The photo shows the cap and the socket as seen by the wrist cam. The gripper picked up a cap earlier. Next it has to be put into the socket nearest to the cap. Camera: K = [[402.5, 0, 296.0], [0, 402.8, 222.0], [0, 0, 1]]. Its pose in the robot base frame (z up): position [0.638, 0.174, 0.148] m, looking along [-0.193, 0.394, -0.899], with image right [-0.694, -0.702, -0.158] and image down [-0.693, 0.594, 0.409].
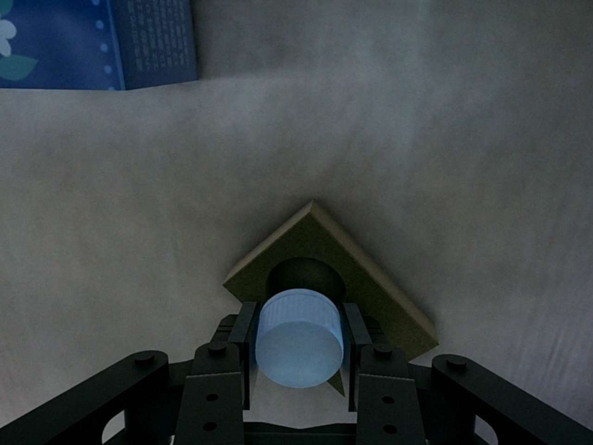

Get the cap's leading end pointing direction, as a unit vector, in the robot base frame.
[0.10, 0.10, -0.99]
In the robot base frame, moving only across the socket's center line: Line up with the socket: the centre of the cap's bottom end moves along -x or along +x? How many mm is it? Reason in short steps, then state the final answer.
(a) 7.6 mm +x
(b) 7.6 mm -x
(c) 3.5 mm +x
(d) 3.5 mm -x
Move right ≈ -0.6 mm, along [-0.82, -0.57, 0.00]
Move to the far side ≈ -5.2 mm, along [-0.57, 0.82, 0.00]
x: -0.6 × -0.82 + -5.2 × -0.57 = 3.5 mm
So: c
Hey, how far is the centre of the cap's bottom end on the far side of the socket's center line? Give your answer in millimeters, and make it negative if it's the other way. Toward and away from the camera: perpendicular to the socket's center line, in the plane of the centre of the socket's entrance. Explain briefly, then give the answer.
Leading end at (299, 322), socket at (305, 292)
Gap along the axis ≈ 12.1 mm
Pushed straight in, it lands at (304, 303)
Its miss has a component of 10.7 px to the far side
Scale that way ≈ 2.06 px/mm
Offset = 10.7 / 2.06 = 5.2 mm
So: 5.2
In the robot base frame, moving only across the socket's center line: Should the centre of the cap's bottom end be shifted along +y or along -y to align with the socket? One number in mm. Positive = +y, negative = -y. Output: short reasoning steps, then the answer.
Move right ≈ -0.6 mm, along [-0.82, -0.57, 0.00]
Move to the far side ≈ -5.2 mm, along [-0.57, 0.82, 0.00]
y: -0.6 × -0.57 + -5.2 × 0.82 = -3.9 mm
So: -3.9
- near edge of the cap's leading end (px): (307, 288)
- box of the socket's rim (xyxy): [265, 256, 346, 325]
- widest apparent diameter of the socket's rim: 82 px
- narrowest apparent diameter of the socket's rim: 68 px
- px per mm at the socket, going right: 2.5
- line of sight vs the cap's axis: 38 deg
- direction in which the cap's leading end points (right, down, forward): [0.01, -0.41, 0.91]
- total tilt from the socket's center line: 8 deg
